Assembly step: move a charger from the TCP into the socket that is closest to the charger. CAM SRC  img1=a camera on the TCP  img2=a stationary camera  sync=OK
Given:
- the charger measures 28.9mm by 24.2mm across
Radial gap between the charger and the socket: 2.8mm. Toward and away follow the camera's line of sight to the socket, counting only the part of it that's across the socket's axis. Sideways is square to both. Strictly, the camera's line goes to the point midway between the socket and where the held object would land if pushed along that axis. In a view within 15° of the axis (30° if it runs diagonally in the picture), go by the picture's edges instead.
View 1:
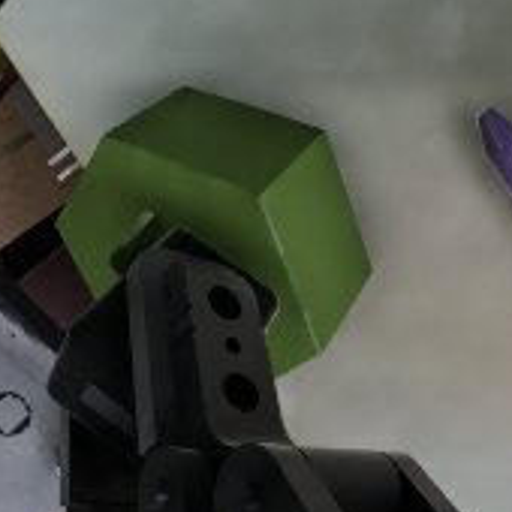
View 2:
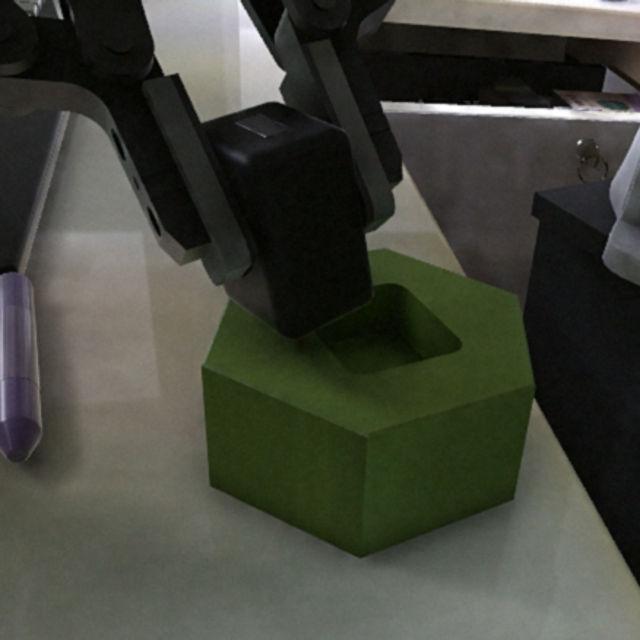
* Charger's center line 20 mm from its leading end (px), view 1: (169, 342)
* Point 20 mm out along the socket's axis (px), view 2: (383, 249)
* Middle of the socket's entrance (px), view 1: (172, 284)
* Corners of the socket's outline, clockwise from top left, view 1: (147, 204), (251, 309), (194, 352), (105, 262)
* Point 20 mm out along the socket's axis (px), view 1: (123, 332)
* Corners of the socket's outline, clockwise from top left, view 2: (289, 301), (399, 280), (469, 348), (352, 378)

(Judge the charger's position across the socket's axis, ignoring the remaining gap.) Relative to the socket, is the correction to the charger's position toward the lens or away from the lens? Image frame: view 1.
Away from the lens

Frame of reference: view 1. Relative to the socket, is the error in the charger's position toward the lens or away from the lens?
Toward the lens
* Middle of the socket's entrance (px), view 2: (378, 324)

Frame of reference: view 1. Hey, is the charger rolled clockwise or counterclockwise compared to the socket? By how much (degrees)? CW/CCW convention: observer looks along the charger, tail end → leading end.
10.3° counterclockwise

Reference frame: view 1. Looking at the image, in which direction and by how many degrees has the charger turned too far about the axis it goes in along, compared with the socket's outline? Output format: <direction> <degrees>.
counterclockwise 10.3

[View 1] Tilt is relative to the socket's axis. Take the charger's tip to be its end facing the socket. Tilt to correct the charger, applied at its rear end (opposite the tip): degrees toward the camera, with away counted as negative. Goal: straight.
-10.2°

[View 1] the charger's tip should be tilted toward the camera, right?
yes
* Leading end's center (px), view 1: (210, 290)

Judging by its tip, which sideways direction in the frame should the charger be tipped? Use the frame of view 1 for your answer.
Right

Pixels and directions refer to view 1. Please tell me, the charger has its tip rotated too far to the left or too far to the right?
Too far to the left.
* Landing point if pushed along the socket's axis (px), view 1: (224, 276)
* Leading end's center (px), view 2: (301, 302)
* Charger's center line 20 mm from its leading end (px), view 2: (284, 223)
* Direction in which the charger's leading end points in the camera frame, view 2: [0.03, 0.80, 0.60]
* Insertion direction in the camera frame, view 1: [0.58, -0.49, 0.65]
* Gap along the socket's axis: 6 mm

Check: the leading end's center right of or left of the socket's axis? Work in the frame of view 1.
Right
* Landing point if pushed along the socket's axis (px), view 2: (301, 323)
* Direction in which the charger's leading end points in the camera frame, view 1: [0.46, -0.42, 0.78]

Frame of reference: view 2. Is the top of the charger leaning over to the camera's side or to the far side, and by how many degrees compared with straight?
To the camera's side, 2.3 degrees.

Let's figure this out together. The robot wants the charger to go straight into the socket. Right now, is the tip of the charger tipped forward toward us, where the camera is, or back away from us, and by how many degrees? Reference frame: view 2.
Back away from us, 2.3 degrees.
